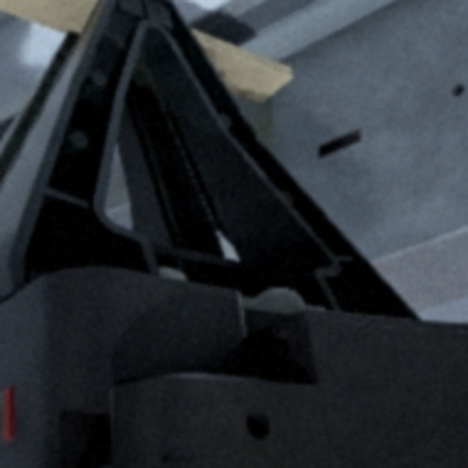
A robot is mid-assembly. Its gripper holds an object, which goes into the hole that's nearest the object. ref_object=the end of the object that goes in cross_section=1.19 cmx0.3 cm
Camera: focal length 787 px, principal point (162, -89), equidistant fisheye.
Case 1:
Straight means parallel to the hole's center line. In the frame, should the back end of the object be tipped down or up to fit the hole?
up
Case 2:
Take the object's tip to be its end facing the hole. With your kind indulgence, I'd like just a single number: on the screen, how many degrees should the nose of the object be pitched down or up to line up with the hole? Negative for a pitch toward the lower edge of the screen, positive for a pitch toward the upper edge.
-14.8°
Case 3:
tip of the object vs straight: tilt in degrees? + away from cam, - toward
-1.6°
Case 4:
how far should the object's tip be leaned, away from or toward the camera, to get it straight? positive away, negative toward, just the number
+1.6°
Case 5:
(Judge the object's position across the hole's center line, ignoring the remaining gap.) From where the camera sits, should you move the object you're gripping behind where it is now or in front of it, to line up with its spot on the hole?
Behind
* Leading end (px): (277, 85)
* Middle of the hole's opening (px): (339, 143)
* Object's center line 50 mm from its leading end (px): (80, 13)
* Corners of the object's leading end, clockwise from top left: (260, 92), (293, 68), (295, 79), (261, 103)
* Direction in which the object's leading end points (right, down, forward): [0.83, 0.38, 0.41]
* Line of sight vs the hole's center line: 44.1°
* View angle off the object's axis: 53.2°
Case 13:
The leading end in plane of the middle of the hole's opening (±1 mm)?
No
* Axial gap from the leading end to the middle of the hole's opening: 35 mm
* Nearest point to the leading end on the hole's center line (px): (255, 78)
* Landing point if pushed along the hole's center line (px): (361, 151)
